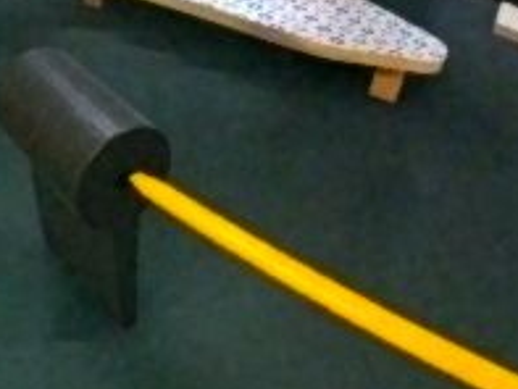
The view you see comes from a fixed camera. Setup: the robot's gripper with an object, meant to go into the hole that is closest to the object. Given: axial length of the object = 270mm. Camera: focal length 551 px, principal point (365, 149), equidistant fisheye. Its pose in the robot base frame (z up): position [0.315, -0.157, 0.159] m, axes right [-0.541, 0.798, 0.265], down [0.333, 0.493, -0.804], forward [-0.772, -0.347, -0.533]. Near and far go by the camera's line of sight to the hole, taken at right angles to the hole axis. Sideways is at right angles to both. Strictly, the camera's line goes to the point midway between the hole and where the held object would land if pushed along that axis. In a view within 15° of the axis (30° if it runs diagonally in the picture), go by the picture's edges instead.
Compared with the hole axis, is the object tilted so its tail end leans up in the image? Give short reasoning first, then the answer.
Leading end at (133, 175)
50 mm back along its center line: (298, 276)
If it were straight, that would be at (288, 304)
The difference has a component of 27.6 px up in the image
At about 5.04 px/mm, that's 27.6 / 5.04 = 5.5 mm
Its tail end leans asin(5.5 / 50) = 6° that way, so its leading end points down in the image
Answer: Yes

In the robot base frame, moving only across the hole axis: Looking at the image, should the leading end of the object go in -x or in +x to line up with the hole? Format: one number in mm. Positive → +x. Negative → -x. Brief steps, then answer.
Move down in the image ≈ 2.1 mm, along [0.81, 0.00, -0.59]
Move away from the camera ≈ 9.0 mm, along [-0.59, 0.00, -0.81]
x: 2.1 × 0.81 + 9.0 × -0.59 = -3.6 mm
Answer: -3.6

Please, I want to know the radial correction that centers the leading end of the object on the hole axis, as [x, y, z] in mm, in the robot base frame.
[-3.6, 0.0, -8.5]

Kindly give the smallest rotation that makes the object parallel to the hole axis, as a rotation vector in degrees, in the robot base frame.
[-8, 0, -2]

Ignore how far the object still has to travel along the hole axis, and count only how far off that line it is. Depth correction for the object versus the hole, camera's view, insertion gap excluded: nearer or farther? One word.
farther

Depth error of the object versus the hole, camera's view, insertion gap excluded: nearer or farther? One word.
nearer

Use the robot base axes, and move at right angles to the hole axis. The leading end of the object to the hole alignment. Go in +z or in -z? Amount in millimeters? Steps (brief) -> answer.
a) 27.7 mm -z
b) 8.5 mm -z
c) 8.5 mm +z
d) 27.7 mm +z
Move down in the image ≈ 2.1 mm, along [0.81, 0.00, -0.59]
Move away from the camera ≈ 9.0 mm, along [-0.59, 0.00, -0.81]
z: 2.1 × -0.59 + 9.0 × -0.81 = -8.5 mm
Answer: b

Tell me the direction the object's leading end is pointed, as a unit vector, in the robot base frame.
[0.04, -0.99, -0.13]

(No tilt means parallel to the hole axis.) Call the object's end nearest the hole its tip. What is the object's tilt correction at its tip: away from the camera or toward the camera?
The tip needs 5° toward the camera.

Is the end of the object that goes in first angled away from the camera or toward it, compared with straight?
away
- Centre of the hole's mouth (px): (126, 180)
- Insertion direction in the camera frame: [-0.80, -0.49, 0.35]
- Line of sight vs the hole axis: 51°
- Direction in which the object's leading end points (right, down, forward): [-0.85, -0.37, 0.39]
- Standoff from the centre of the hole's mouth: 8.0 mm
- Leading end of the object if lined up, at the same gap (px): (144, 196)
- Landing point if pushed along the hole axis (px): (114, 158)
